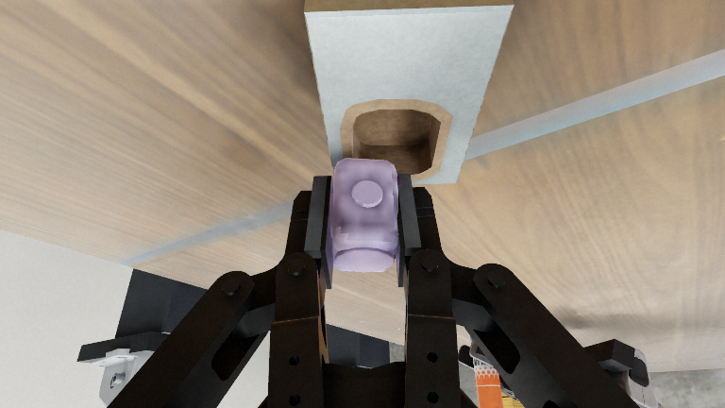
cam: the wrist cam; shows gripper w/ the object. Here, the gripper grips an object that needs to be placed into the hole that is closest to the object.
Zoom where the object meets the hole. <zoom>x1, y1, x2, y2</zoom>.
<zoom>240, 70, 520, 350</zoom>
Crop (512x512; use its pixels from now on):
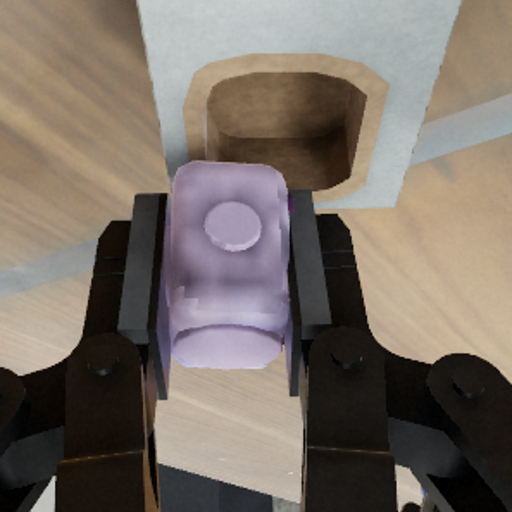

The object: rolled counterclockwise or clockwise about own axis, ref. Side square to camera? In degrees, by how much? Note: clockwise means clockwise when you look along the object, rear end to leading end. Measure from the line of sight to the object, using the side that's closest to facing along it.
clockwise, 4°

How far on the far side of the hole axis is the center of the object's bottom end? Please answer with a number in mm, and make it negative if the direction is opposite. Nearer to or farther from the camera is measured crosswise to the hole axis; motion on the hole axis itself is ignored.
15.2

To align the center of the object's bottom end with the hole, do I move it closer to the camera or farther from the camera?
closer

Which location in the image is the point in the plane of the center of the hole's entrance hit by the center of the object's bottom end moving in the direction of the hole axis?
(225, 183)

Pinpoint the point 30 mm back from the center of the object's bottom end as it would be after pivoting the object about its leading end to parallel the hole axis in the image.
(226, 332)

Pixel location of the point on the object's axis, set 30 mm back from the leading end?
(227, 330)

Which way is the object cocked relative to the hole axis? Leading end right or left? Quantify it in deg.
0°

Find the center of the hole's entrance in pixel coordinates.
(281, 138)

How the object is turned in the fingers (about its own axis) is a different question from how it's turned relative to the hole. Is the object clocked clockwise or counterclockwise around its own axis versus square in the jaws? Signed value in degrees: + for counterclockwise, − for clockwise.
-6

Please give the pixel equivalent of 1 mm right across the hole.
5.1

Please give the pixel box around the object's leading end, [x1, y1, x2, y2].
[178, 155, 281, 236]

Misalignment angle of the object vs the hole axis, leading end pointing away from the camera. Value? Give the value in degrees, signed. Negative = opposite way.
2

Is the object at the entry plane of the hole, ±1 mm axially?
no

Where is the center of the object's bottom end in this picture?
(225, 199)

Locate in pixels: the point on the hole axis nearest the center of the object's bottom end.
(282, 155)
